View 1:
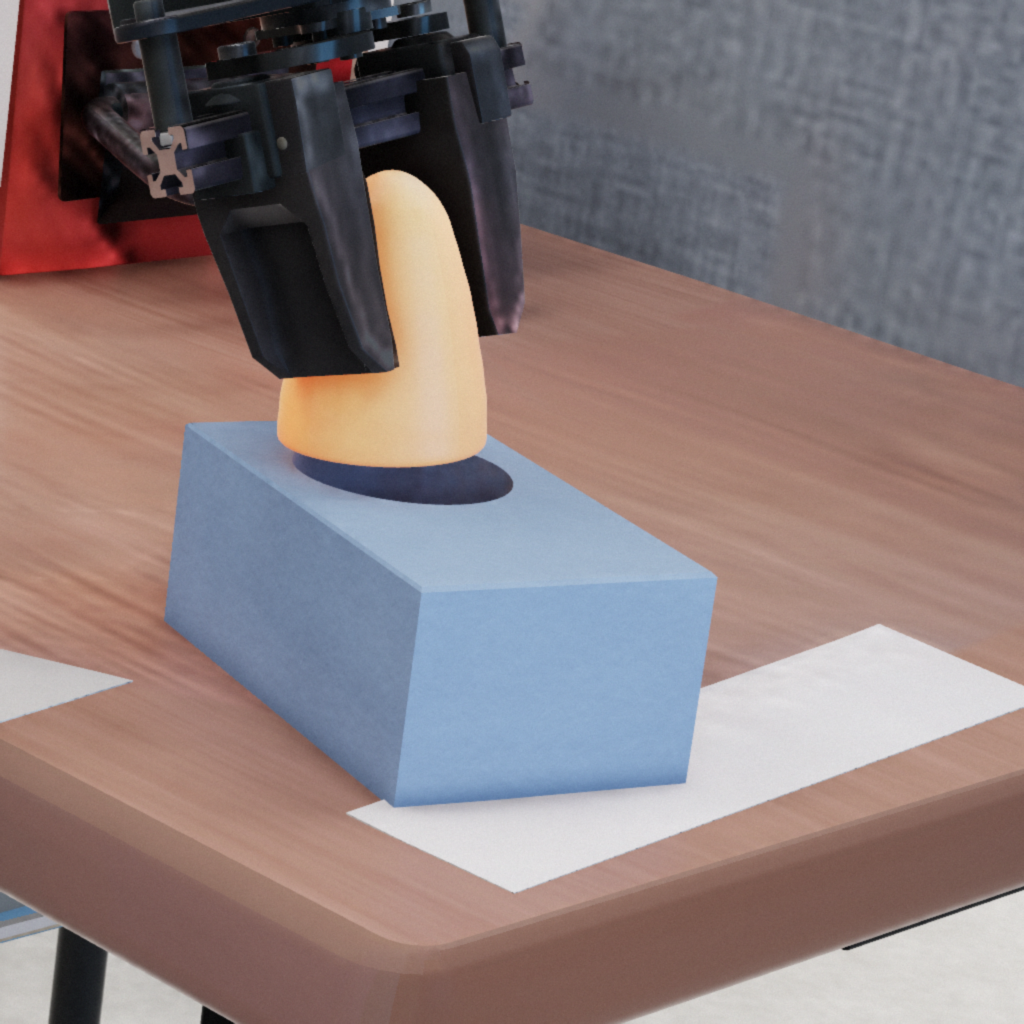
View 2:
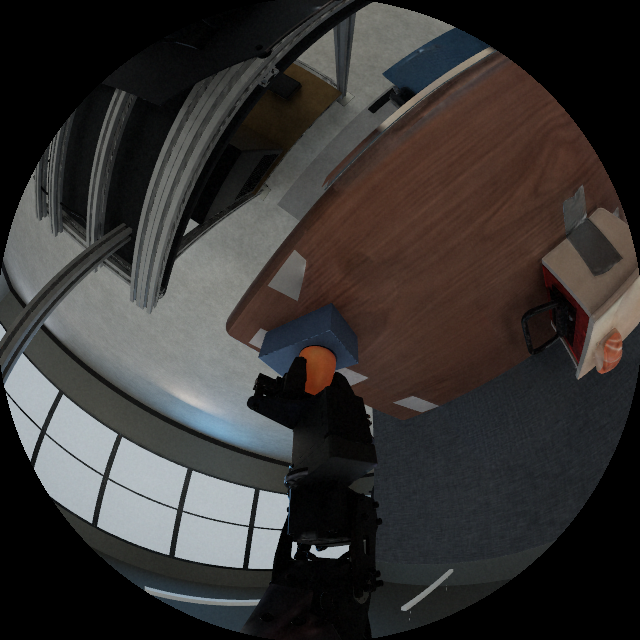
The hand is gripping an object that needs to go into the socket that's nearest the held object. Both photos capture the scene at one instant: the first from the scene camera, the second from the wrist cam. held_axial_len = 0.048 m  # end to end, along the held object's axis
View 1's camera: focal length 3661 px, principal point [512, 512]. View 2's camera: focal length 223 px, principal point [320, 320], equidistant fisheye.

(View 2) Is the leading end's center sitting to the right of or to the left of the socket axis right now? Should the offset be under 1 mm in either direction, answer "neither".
neither
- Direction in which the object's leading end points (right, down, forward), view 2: [0.08, -0.62, 0.78]
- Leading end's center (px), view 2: [317, 358]
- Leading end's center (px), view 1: [381, 441]
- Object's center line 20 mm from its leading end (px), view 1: [385, 329]
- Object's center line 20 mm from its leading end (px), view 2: [315, 375]
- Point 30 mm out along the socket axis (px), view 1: [424, 303]
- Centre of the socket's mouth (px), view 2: [318, 357]

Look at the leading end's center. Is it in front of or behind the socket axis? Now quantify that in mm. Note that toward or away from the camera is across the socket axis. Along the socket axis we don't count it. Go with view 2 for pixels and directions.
4.2 mm in front
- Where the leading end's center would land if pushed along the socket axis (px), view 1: [378, 467]
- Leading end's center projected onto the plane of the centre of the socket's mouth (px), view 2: [317, 354]
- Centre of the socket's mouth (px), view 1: [402, 470]

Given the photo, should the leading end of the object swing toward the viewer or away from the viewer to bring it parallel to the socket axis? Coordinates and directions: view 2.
Toward

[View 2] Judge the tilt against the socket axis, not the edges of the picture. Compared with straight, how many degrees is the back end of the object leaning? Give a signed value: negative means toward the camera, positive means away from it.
-5°

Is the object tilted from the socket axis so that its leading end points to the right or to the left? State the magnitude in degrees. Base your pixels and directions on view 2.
1 degree right

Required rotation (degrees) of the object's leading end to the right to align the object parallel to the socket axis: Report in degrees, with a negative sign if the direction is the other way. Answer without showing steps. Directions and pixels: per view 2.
-1
